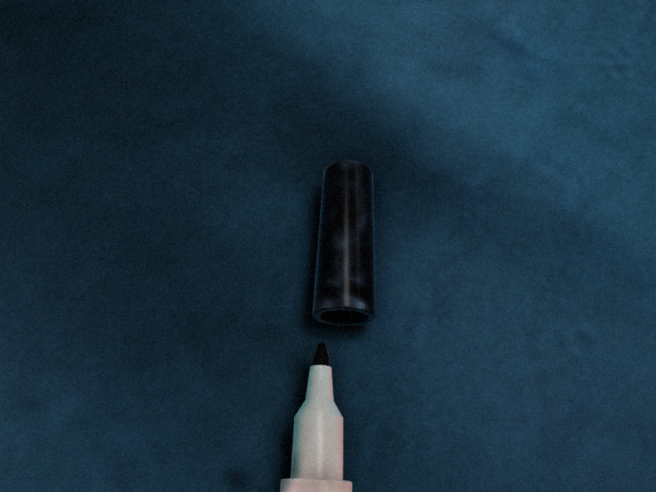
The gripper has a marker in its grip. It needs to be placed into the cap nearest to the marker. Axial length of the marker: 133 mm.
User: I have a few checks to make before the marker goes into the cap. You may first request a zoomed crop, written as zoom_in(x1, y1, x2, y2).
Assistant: zoom_in(240, 272, 460, 492)
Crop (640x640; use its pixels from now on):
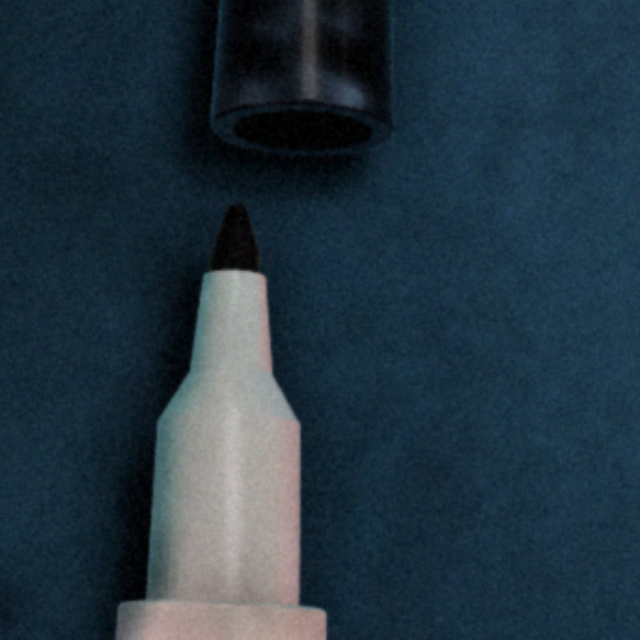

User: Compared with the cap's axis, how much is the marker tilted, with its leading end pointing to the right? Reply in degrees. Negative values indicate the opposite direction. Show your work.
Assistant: Leading end at (237, 207)
30 mm back along its center line: (223, 580)
If it were straight, that would be at (221, 580)
The difference has a component of 2.2 px to the right
At about 12.71 px/mm, that's 2.2 / 12.71 = 0.2 mm
Its tail end leans asin(0.2 / 30) = 0° that way
So: 0

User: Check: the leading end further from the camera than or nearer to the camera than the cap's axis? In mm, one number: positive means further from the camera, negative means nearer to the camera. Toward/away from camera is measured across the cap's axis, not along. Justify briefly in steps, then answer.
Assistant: Leading end at (237, 207), cap at (302, 131)
Gap along the axis ≈ 8.1 mm
Pushed straight in, it lands at (241, 115)
Its miss has a component of 13.2 px nearer to the camera
Scale that way ≈ 3.33 px/mm
Offset = 13.2 / 3.33 = 4.0 mm
So: -4.0

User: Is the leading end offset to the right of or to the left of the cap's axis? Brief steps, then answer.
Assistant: Leading end at (237, 207), cap at (302, 131)
Gap along the axis ≈ 8.1 mm
Pushed straight in, it lands at (241, 115)
Its miss has a component of 61.9 px to the left
Scale that way ≈ 11.43 px/mm
Offset = 61.9 / 11.43 = 5.4 mm
So: Left

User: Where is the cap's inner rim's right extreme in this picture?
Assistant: (372, 133)

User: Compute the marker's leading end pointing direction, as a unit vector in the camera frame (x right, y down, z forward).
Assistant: [0.03, -0.92, 0.39]
